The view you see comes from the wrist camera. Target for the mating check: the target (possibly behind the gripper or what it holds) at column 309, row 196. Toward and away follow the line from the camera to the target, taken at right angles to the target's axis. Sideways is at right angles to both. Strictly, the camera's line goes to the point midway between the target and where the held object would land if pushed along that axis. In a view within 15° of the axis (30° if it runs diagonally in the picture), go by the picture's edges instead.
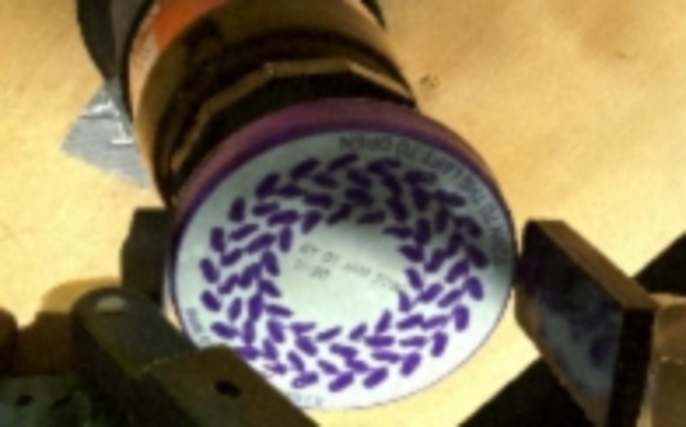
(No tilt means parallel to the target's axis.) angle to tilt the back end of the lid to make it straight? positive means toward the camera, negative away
-4°
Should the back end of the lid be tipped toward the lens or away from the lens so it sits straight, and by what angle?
Away from the lens, 4°
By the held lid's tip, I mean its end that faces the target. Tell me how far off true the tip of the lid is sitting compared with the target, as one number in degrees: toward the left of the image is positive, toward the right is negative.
-5°
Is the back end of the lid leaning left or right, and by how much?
Left, 5°
